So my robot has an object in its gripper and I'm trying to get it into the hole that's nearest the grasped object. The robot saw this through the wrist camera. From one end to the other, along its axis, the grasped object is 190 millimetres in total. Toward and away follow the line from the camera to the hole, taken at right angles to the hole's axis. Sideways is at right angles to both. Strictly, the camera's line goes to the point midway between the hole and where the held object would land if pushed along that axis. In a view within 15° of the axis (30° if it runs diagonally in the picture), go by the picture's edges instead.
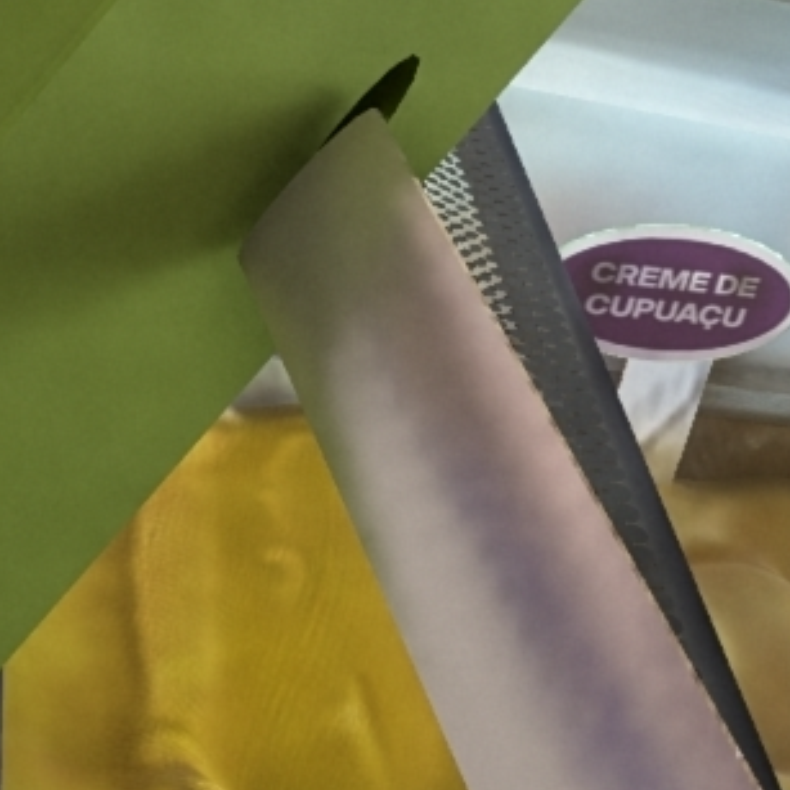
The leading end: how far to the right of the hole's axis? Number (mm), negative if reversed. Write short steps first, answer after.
Leading end at (307, 184), hole at (349, 140)
Gap along the axis ≈ 2.4 mm
Pushed straight in, it lands at (297, 166)
Its miss has a component of 58.7 px to the left
Scale that way ≈ 13.02 px/mm
Offset = 58.7 / 13.02 = 4.5 mm
=> -4.5
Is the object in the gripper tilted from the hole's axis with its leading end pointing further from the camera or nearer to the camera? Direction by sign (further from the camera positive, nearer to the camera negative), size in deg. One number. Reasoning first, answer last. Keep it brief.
If it were straight, the object would be seen about 40° from end-on
It's seen about 47° from end-on
Its rear end leans 47 - 40 = 7° further from the camera, so its leading end points nearer to the camera
=> -7
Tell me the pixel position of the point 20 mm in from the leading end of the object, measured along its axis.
(401, 375)
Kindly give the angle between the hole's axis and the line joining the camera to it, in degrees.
39°
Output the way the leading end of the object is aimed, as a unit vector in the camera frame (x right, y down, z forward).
[-0.40, -0.58, 0.71]
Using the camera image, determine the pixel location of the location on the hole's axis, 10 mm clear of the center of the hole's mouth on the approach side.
(395, 214)
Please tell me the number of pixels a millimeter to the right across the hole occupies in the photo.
13.0
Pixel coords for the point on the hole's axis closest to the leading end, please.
(360, 158)
